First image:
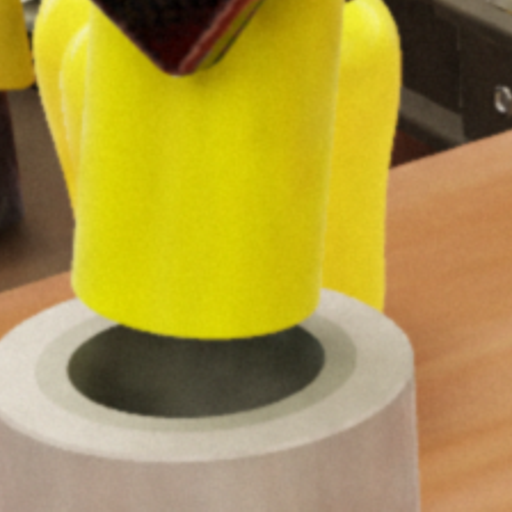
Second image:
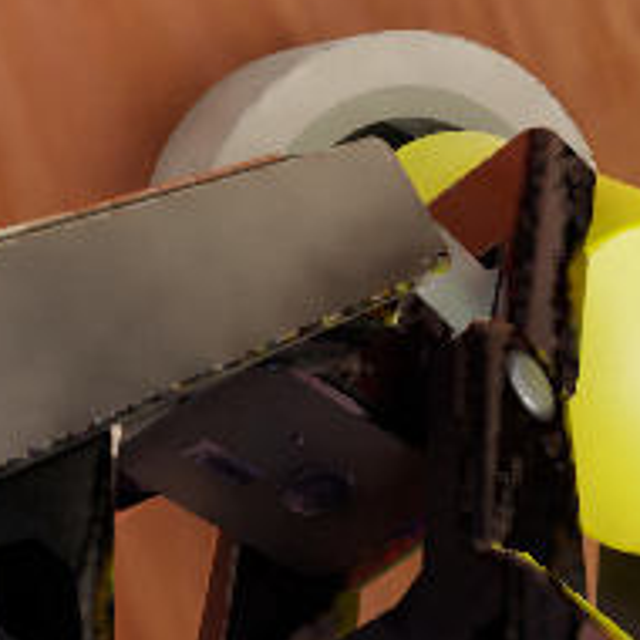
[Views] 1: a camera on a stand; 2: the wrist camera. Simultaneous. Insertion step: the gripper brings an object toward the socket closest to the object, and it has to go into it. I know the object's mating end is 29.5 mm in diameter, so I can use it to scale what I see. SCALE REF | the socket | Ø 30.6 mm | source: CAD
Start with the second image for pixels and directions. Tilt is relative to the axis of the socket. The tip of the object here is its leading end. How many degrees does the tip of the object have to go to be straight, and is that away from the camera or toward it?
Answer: 2°, away from the camera

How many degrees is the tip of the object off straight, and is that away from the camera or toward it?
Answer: 2°, toward the camera

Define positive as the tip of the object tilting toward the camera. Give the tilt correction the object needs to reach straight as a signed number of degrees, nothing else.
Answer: -2

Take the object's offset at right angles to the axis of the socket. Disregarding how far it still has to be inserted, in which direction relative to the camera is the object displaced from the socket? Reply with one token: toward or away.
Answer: away

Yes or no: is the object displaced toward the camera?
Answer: No

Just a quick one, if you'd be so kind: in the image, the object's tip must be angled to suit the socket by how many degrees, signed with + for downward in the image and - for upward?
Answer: +7°

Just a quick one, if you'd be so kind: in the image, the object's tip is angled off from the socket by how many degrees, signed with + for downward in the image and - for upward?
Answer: -7°
